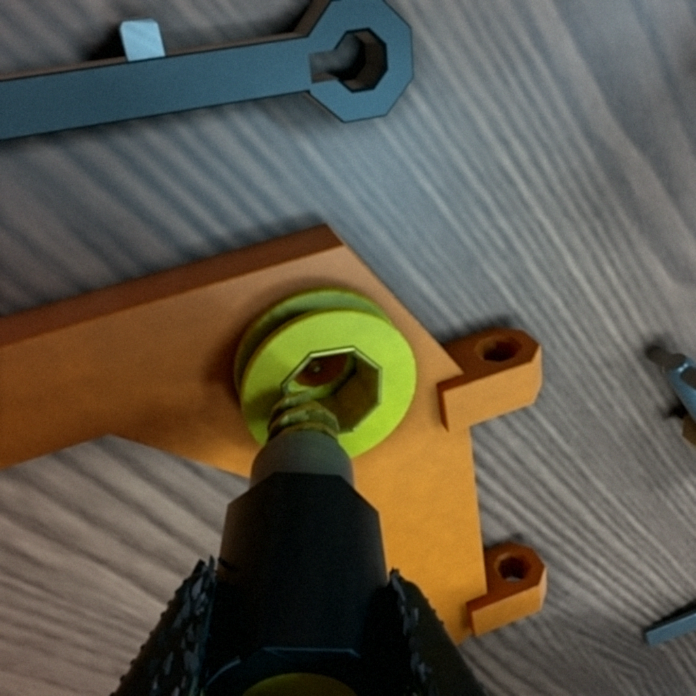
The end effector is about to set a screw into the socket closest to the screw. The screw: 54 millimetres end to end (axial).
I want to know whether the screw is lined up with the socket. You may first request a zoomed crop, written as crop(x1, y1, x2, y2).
crop(120, 320, 490, 690)
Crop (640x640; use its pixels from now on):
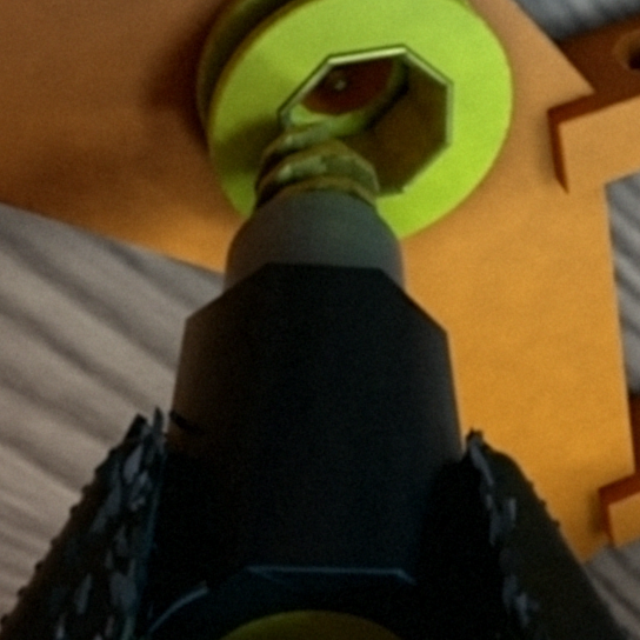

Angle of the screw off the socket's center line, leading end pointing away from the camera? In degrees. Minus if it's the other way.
5.4

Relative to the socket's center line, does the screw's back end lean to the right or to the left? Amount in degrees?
Left, 12.4 degrees

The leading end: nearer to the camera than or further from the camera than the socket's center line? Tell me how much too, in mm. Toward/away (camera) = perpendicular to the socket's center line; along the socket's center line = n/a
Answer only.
Nearer, 2.2 mm

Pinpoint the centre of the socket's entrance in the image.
[368, 129]

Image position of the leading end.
[316, 166]

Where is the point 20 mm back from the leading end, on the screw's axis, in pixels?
[314, 297]

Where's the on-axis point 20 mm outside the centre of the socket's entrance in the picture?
[425, 244]

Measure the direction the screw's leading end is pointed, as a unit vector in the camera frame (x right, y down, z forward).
[-0.05, -0.47, 0.88]

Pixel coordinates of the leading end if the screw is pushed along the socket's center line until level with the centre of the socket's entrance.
[306, 139]

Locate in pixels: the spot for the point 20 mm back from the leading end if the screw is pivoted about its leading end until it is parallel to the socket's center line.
[368, 294]
